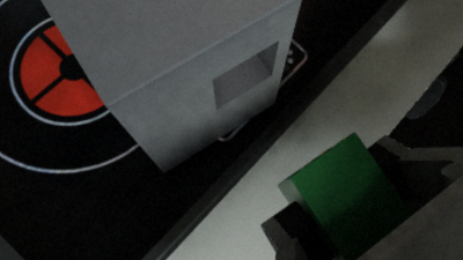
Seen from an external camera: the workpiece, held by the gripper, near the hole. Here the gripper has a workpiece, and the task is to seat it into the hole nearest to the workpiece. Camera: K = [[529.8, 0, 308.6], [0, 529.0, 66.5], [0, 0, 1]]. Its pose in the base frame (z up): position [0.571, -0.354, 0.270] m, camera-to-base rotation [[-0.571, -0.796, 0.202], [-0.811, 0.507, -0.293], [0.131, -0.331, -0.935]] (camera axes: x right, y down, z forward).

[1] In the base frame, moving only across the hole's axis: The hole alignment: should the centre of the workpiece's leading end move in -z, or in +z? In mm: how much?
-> -z, 4.8 mm

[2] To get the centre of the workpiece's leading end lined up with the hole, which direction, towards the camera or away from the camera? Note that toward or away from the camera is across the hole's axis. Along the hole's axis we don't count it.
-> away

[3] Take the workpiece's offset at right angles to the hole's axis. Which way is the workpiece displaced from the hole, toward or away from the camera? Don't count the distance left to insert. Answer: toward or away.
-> toward

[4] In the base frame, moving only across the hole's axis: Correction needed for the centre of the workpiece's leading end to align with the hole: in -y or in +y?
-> +y

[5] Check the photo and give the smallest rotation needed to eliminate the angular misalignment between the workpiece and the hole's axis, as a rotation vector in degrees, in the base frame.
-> [0, 4, 0]

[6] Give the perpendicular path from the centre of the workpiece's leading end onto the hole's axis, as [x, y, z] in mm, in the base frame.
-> [0.0, 2.3, -4.8]
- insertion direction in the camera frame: [-0.57, -0.80, 0.20]
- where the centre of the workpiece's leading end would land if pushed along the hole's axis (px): [250, 70]

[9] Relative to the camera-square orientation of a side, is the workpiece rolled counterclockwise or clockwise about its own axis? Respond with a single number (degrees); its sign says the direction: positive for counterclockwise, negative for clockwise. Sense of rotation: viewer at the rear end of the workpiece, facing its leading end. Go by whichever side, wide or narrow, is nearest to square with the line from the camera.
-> -11
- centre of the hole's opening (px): [245, 77]

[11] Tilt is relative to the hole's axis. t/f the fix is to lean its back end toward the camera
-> true

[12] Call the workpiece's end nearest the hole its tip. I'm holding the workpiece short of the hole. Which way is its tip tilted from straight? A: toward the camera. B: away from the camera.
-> A
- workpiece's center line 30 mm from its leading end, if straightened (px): [363, 233]
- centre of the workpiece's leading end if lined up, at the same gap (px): [305, 165]
